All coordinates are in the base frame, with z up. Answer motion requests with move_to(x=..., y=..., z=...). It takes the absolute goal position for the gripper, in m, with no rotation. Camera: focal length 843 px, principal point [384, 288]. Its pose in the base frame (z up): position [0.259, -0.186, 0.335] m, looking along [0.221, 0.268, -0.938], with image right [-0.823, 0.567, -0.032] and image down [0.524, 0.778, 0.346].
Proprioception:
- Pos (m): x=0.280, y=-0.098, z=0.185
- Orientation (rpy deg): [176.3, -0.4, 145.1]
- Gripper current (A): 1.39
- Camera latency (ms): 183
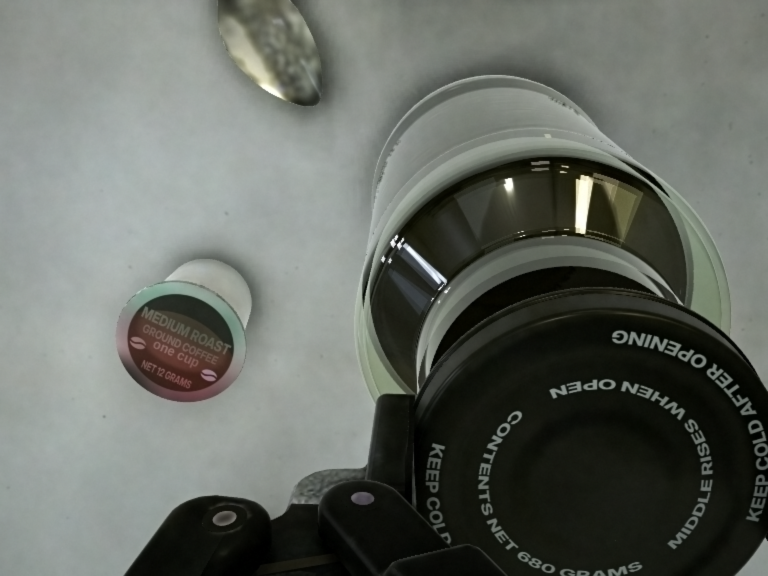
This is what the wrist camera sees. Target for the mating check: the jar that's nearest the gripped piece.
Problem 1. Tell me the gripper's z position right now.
0.185 m
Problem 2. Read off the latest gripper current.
1.39 A
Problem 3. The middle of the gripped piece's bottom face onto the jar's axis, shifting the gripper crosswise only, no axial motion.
move_to(x=0.279, y=-0.101, z=0.185)
